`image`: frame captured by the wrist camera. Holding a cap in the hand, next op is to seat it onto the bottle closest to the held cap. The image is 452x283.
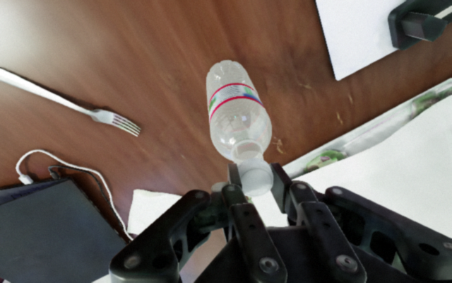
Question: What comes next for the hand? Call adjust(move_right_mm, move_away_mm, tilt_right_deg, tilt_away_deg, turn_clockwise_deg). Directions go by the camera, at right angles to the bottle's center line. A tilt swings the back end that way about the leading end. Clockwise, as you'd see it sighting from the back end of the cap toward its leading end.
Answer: adjust(-0.2, 2.0, -1, 14, 0)
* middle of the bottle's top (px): [249, 161]
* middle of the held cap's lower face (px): [253, 174]
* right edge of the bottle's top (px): [263, 157]
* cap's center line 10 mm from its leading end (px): [255, 181]
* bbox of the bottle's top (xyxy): [235, 150, 263, 172]
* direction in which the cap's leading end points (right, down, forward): [-0.05, -0.39, 0.92]
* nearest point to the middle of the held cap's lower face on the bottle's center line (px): [253, 175]
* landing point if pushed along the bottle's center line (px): [249, 160]
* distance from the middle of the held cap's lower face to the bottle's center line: 0.20 cm
